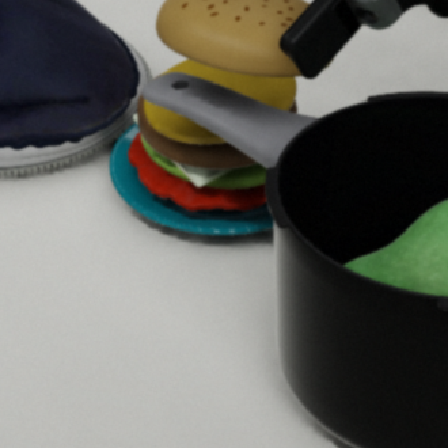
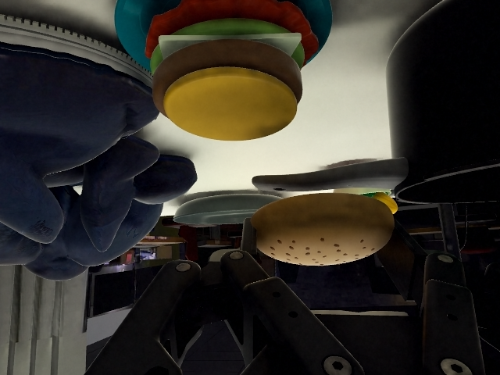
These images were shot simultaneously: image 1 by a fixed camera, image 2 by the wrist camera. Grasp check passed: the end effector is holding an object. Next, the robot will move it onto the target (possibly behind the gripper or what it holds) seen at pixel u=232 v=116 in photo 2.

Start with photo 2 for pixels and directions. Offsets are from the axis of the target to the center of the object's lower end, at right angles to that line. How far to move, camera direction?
22.8 mm toward the camera.

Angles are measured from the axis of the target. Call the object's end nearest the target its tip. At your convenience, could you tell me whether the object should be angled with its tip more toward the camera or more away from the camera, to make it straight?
Toward

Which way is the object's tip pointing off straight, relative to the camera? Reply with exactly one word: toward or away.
away

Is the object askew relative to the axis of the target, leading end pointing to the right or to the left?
right

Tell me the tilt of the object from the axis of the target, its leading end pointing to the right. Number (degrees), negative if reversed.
2.3

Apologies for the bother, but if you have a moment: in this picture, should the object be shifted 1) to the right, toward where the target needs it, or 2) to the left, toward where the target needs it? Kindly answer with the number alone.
2

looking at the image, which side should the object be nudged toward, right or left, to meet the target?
left
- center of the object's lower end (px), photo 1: (243, 45)
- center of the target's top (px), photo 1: (220, 89)
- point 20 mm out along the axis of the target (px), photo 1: (221, 49)
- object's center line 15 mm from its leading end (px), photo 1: (250, 7)
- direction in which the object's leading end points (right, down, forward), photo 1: [-0.14, 0.90, 0.41]
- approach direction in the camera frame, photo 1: [0.03, 0.82, 0.58]
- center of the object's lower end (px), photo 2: (318, 219)
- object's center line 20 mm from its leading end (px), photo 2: (321, 259)
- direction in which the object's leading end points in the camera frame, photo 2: [0.01, -0.90, 0.43]
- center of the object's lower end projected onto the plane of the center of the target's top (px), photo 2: (309, 127)
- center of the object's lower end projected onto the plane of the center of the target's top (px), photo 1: (241, 148)

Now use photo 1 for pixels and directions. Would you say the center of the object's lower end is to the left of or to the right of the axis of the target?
right

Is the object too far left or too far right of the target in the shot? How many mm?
Right, 9.0 mm
